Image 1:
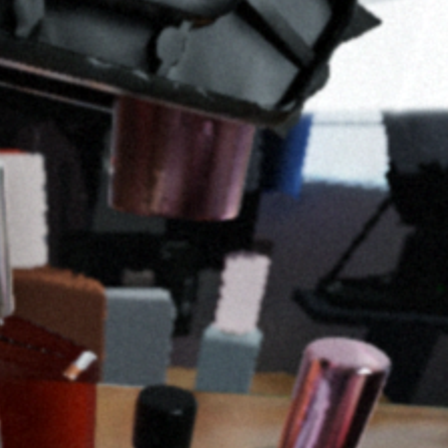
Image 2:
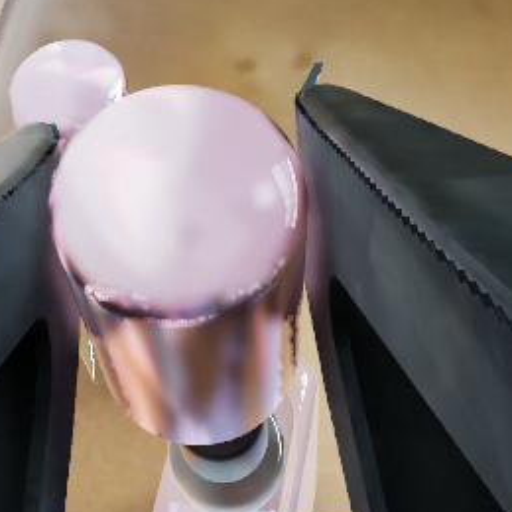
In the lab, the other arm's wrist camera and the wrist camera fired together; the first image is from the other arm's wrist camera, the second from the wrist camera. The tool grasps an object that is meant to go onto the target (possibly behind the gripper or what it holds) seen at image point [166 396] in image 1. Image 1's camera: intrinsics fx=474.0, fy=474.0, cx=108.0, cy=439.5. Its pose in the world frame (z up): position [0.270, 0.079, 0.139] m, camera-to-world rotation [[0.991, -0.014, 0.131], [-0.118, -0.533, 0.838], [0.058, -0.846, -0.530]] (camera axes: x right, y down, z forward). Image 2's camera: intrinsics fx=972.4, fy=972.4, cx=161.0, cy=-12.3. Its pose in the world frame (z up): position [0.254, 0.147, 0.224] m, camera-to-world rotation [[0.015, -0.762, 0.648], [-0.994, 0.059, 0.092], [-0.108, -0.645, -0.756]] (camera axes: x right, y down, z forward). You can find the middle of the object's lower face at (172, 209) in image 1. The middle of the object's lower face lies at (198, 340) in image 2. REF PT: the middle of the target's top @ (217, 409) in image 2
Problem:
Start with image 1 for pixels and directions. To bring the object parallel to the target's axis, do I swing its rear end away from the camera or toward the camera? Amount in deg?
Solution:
away, 1°
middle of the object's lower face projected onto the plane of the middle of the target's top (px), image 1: (150, 397)

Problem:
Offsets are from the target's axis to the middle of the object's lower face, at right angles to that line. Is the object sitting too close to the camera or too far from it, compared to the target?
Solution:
Too close
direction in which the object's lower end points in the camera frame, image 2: [0.08, 0.64, 0.76]
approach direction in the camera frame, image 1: [-0.06, 0.85, 0.53]
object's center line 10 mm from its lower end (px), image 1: (182, 127)
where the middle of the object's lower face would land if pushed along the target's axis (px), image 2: (219, 436)
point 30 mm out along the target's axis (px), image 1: (191, 216)
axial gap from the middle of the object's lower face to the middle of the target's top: 30.9 mm
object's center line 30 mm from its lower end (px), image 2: (175, 187)
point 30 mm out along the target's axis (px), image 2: (198, 312)

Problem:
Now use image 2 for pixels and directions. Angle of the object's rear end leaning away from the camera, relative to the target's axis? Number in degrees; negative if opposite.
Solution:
-1

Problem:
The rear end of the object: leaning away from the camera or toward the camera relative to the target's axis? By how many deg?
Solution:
toward, 1°
